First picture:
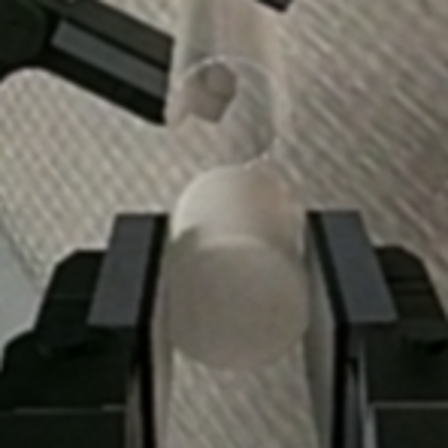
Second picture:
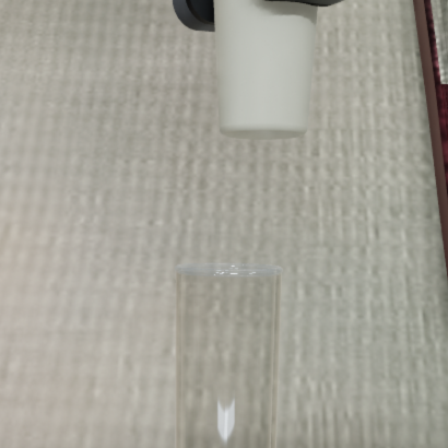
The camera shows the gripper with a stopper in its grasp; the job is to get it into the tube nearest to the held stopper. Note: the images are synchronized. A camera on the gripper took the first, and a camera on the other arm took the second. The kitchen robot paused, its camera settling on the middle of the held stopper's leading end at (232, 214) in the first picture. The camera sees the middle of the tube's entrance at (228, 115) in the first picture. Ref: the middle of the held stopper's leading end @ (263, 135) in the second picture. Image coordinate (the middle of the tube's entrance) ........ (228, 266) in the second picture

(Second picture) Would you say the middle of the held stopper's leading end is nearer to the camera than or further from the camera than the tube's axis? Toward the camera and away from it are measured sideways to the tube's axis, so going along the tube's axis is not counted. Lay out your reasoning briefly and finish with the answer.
The second picture: leading end at (263, 135), tube at (228, 266)
The first picture: leading end at (232, 214), tube at (228, 115)
Let g be the gap along the axis, d the offset away from the second picture's camera, and s the offset to the right in the second picture
s ≈ 5.9 mm
In the second picture it looks 24.0 mm out along the axis: 1.0 g + 0.06 d = 24.0
In the first picture it looks 0.6 mm across the axis (right is positive): 0.85 d - 0.52 s = 0.6
Solving: g = 23.7 mm, d = 4.3 mm
Answer: further
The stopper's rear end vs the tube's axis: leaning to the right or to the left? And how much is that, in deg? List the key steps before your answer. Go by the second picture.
Leading end at (263, 135)
20 mm back along its center line: (265, 18)
If it were straight, that would be at (266, 18)
The difference has a component of 0.9 px to the left
At about 5.57 px/mm, that's 0.9 / 5.57 = 0.2 mm
Its rear end leans asin(0.2 / 20) = 1° that way, so its leading end points to the right
Answer: left, 1°
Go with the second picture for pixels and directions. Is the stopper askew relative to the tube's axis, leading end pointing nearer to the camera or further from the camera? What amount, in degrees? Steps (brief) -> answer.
Leading end at (263, 135)
20 mm back along its center line: (265, 18)
If it were straight, that would be at (266, 18)
The difference has a component of 0.1 px further from the camera
At about 1.43 px/mm, that's 0.1 / 1.43 = 0.1 mm
Its rear end leans asin(0.1 / 20) = 0° that way
Answer: 0°
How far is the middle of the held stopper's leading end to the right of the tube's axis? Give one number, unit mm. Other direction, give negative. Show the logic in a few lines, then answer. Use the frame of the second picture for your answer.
Leading end at (263, 135), tube at (228, 266)
Gap along the axis ≈ 23.8 mm
Pushed straight in, it lands at (259, 265)
Its miss has a component of 30.8 px to the right
Scale that way ≈ 5.25 px/mm
Offset = 30.8 / 5.25 = 5.9 mm
Answer: 5.9
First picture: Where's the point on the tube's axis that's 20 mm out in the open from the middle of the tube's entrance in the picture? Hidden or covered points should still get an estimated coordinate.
(228, 159)
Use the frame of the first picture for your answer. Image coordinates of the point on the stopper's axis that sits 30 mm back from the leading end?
(235, 308)
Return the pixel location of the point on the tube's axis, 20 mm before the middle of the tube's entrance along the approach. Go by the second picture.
(230, 154)
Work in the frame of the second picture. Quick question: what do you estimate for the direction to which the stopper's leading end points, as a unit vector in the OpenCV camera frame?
[-0.01, 0.97, 0.23]
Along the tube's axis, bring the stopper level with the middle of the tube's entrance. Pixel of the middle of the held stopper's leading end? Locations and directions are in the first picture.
(231, 157)
